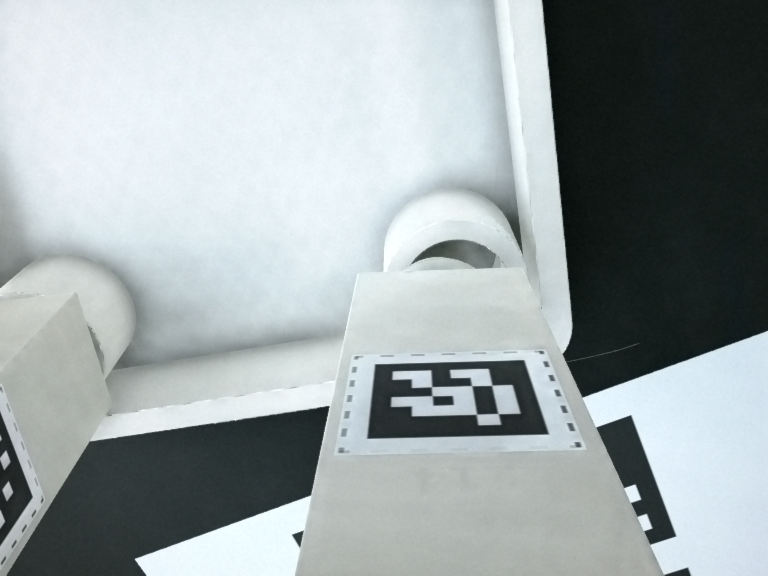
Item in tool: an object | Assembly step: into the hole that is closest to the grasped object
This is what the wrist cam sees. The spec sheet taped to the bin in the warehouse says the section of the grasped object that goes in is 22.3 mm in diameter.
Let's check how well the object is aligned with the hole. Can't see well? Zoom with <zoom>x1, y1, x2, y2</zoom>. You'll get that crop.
<zoom>240, 110, 690, 560</zoom>
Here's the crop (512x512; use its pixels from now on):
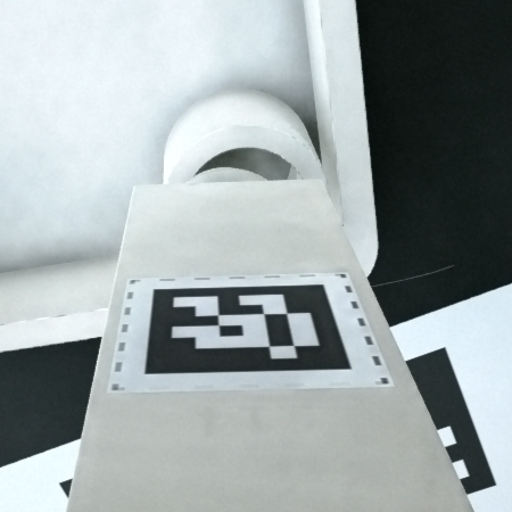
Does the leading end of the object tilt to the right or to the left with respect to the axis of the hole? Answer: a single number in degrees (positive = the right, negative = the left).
0
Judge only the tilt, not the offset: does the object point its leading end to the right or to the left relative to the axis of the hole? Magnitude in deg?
0°
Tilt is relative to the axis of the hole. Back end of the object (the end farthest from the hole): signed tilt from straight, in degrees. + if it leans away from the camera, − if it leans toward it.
-5°
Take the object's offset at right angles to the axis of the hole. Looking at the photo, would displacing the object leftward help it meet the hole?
No
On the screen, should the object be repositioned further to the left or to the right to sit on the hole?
It should be repositioned further to the right.
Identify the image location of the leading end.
[224, 215]
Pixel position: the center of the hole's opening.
[245, 206]
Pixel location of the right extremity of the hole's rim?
[307, 196]
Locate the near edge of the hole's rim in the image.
[236, 148]
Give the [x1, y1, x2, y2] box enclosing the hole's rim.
[184, 148, 306, 261]
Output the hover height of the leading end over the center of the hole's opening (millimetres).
4.3
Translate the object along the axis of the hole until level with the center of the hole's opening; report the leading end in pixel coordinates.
[222, 206]
